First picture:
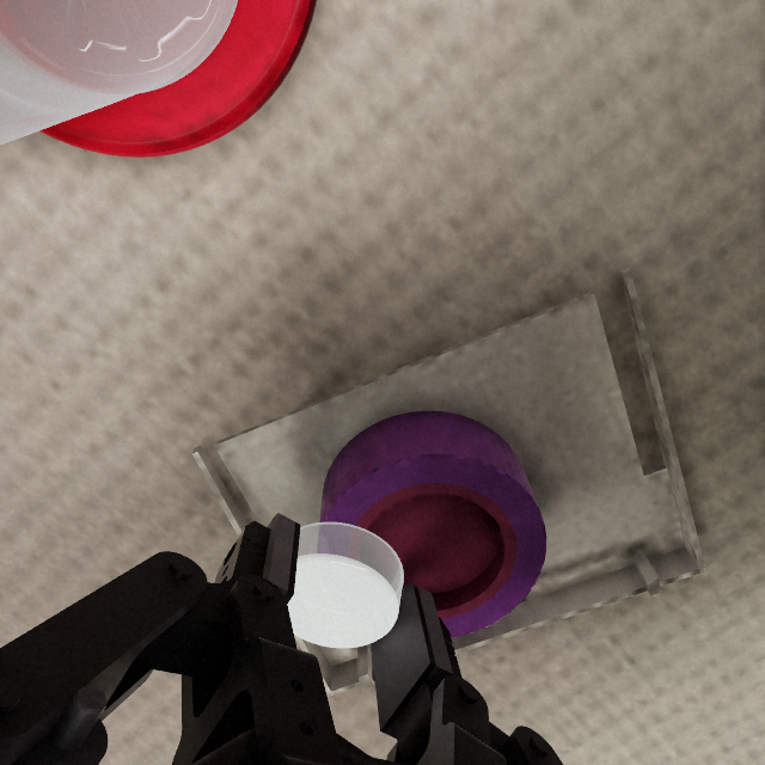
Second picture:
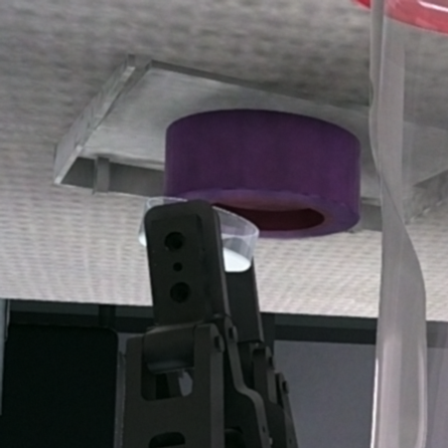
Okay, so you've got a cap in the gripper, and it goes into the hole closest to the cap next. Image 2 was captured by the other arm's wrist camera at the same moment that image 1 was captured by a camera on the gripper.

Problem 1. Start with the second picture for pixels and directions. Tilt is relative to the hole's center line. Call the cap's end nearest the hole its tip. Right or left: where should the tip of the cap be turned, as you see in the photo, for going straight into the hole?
left
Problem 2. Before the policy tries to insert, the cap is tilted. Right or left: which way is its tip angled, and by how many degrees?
Right, 11.6 degrees
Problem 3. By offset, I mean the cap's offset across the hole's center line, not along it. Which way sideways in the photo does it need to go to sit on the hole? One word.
right
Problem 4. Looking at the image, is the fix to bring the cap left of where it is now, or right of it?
The fix is to bring it right.
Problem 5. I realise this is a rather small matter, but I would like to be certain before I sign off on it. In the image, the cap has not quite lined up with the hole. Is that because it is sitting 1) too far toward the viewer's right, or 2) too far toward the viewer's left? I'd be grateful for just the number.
2
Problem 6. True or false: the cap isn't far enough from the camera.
True
